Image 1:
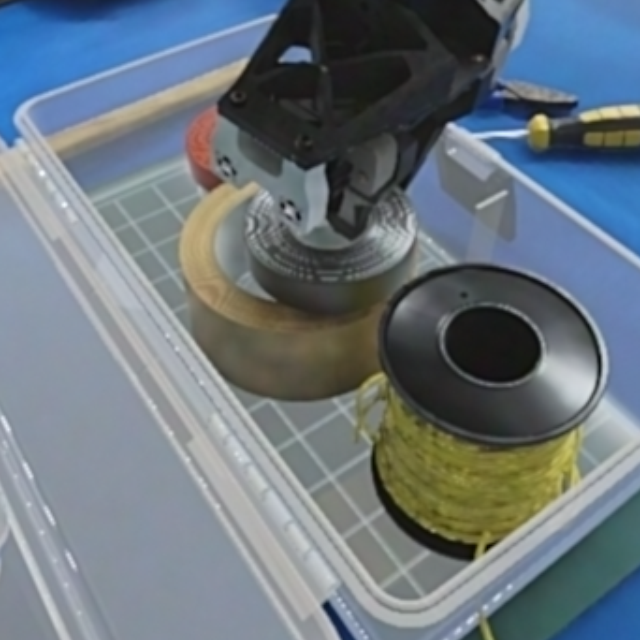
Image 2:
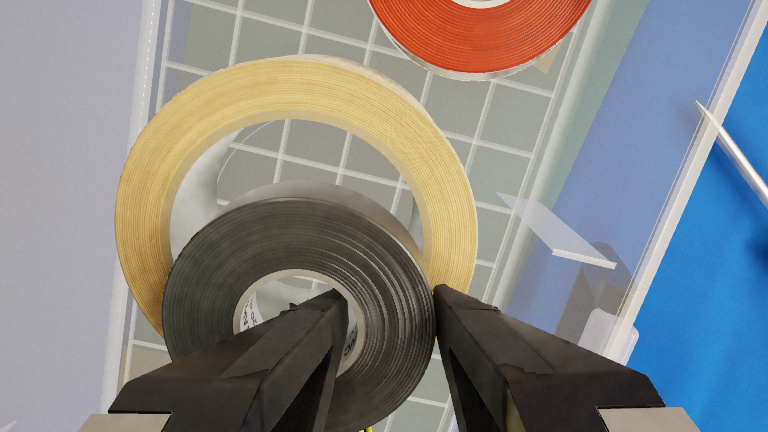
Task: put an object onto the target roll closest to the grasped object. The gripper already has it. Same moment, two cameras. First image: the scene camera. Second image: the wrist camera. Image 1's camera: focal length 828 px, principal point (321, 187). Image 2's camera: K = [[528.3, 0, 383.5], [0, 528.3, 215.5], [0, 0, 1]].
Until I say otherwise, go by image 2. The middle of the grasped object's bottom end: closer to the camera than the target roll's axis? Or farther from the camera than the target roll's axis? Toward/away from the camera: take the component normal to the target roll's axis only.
Farther
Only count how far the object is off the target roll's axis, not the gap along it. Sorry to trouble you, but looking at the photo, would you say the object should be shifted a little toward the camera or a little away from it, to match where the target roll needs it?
toward
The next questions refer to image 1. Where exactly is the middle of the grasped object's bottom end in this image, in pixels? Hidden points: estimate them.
(330, 250)
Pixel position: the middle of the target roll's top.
(299, 239)
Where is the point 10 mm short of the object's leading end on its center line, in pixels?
(330, 234)
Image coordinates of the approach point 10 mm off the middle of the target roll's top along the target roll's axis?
(298, 223)
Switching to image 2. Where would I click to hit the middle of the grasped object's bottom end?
(308, 298)
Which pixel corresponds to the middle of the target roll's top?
(297, 246)
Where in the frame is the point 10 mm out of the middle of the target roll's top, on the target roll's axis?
(292, 259)
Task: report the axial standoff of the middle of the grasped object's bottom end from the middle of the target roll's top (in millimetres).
1.7
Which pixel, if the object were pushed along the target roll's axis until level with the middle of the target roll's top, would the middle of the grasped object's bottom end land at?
(308, 296)
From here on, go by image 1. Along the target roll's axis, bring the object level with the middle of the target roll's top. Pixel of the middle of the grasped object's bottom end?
(330, 252)
